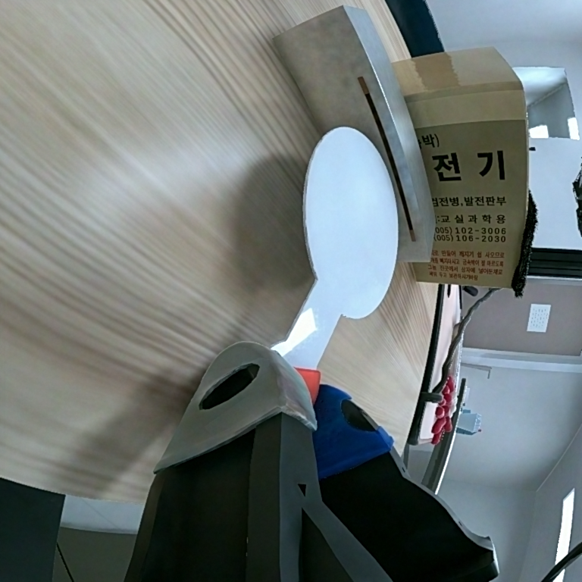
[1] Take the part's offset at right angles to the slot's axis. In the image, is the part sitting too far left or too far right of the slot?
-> Left

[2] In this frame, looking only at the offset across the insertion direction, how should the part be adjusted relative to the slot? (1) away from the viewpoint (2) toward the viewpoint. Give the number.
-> 2

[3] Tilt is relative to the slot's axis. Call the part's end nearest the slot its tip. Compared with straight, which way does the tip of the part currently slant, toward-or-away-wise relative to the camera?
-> Toward the camera
